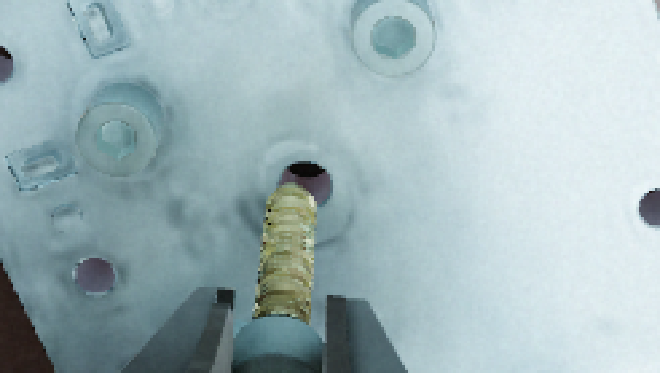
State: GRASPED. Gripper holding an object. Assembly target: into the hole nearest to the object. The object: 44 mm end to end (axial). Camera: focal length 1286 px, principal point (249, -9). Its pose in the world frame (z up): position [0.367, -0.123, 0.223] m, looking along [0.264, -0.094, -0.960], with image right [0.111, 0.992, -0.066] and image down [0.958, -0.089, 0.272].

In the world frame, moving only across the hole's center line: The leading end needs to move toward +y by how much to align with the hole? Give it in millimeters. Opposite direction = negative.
2.4
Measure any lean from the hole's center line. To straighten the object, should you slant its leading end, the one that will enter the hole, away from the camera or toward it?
away
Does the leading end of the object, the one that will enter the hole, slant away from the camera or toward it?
toward
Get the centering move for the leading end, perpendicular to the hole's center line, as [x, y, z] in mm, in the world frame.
[-1.2, 2.4, 0.0]
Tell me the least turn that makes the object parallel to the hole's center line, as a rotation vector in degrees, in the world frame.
[-2, -9, 0]
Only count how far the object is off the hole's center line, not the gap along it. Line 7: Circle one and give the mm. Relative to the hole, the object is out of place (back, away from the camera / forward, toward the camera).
Back, away from the camera, 1.6 mm
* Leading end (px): (290, 200)
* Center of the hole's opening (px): (305, 186)
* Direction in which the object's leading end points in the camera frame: [0.08, -0.42, 0.91]
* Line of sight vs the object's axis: 34°
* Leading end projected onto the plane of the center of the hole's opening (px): (290, 194)
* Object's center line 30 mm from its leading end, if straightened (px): (282, 295)
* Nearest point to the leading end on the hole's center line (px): (304, 192)
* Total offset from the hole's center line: 2.7 mm
